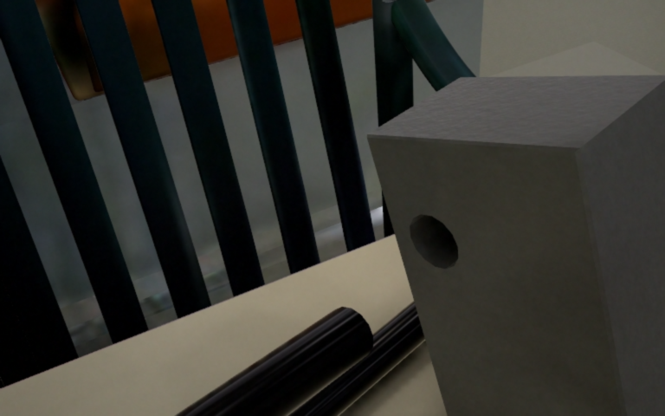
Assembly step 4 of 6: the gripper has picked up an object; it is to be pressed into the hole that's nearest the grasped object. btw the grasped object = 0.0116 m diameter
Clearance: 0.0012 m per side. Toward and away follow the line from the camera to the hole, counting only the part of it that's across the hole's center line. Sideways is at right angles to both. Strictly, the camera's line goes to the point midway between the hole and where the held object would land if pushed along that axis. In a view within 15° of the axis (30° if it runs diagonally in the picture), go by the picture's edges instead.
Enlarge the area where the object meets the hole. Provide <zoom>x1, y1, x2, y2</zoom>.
<zoom>200, 106, 510, 416</zoom>
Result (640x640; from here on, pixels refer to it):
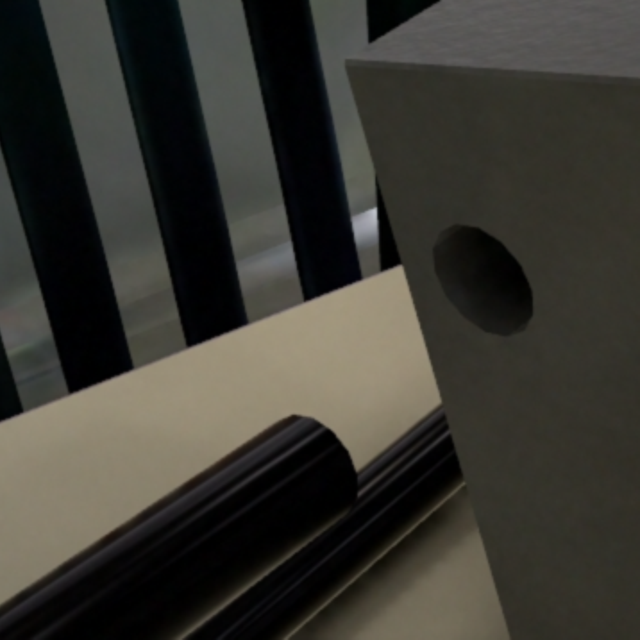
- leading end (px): [312, 466]
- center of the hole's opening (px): [482, 280]
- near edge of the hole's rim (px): [513, 255]
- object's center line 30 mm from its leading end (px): [103, 615]
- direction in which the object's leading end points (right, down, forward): [0.63, -0.33, 0.70]
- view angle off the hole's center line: 52°
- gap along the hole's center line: 27.9 mm
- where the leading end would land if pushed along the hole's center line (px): [485, 328]
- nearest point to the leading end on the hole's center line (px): [305, 418]

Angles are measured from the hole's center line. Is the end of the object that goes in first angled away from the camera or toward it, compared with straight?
away

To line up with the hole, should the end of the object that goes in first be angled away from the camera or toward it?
toward

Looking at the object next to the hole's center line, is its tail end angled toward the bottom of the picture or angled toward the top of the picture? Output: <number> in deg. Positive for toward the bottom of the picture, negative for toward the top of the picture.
-3

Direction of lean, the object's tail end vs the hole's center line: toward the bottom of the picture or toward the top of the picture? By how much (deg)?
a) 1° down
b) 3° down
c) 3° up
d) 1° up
c

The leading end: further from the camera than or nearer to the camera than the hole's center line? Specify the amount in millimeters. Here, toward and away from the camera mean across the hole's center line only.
further, 4.9 mm
